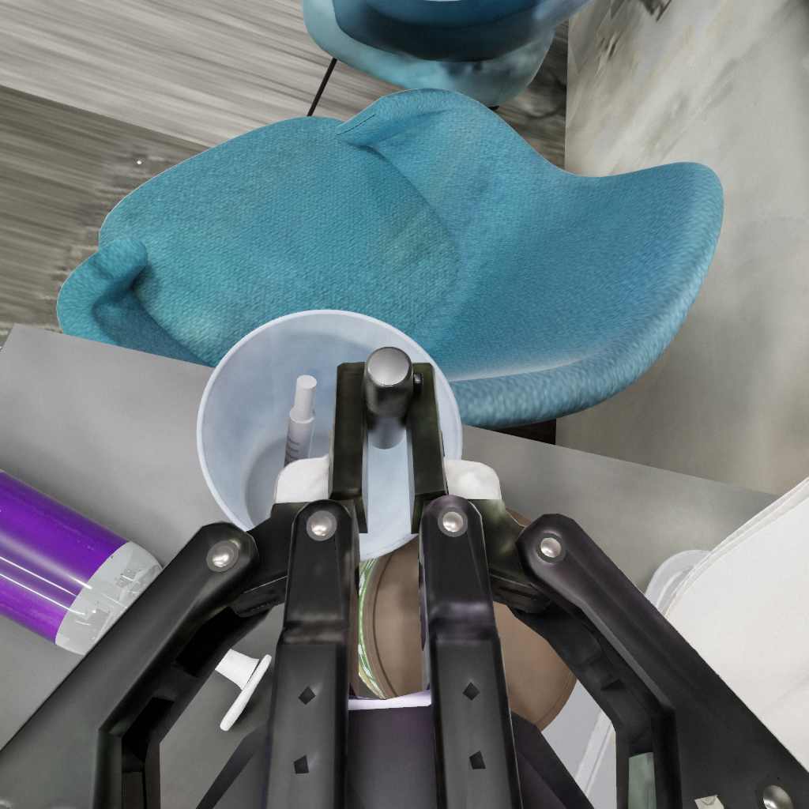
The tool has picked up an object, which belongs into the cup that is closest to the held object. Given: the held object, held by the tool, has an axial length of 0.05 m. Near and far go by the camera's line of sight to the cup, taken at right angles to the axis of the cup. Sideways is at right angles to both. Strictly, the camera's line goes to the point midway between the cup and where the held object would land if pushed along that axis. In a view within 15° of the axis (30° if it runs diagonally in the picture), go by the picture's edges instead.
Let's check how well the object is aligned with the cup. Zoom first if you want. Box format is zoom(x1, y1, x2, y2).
zoom(80, 120, 580, 620)
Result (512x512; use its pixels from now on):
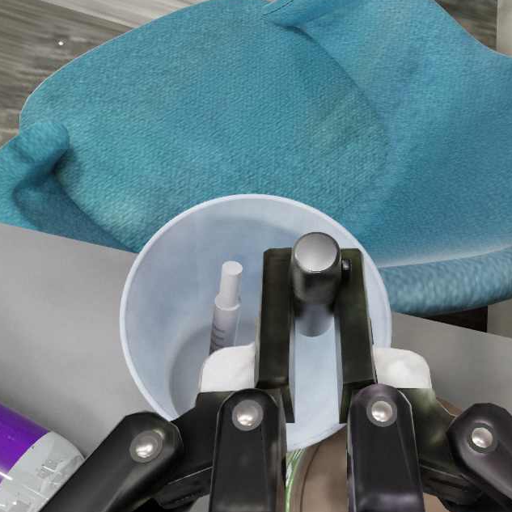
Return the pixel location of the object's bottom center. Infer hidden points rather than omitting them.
(311, 316)
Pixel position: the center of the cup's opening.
(263, 313)
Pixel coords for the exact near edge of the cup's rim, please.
(194, 432)
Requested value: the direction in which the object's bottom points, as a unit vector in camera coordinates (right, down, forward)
[-0.05, 0.31, 0.95]
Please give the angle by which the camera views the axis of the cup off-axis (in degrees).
19°
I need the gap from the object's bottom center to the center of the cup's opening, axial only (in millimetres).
26 mm
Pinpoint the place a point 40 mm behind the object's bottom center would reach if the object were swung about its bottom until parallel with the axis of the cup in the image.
(349, 262)
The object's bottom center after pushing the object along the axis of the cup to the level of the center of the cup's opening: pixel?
(294, 340)
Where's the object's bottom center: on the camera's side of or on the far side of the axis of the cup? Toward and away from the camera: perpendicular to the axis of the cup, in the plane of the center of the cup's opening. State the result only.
Camera's side
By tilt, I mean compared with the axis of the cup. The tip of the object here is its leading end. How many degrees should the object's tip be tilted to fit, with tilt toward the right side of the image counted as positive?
-9°
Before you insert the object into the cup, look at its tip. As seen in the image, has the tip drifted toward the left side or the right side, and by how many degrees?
The right side, 9 degrees
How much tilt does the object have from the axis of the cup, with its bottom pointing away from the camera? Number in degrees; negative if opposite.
7
